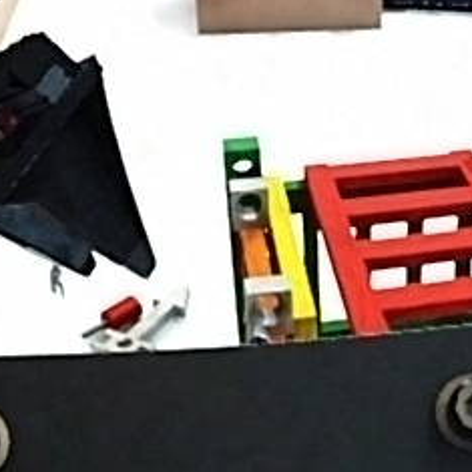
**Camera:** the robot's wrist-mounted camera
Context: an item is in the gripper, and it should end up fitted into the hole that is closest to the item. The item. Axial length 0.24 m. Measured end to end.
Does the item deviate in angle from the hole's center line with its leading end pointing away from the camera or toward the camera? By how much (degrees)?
Hard to tell from this view: probably between 20° toward and 11° away. I'd look again from closer, or from another side.
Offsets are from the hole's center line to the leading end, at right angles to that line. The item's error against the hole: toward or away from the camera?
Away
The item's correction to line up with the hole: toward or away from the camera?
Toward
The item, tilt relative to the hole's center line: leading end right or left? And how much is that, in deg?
Hard to tell from this view: probably between 7° left and 24° right. I'd look again from closer, or from another side.
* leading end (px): [258, 330]
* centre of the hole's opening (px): [270, 309]
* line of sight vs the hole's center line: 36°
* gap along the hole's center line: 3.7 mm
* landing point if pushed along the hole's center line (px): [257, 323]
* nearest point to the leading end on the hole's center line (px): [271, 317]
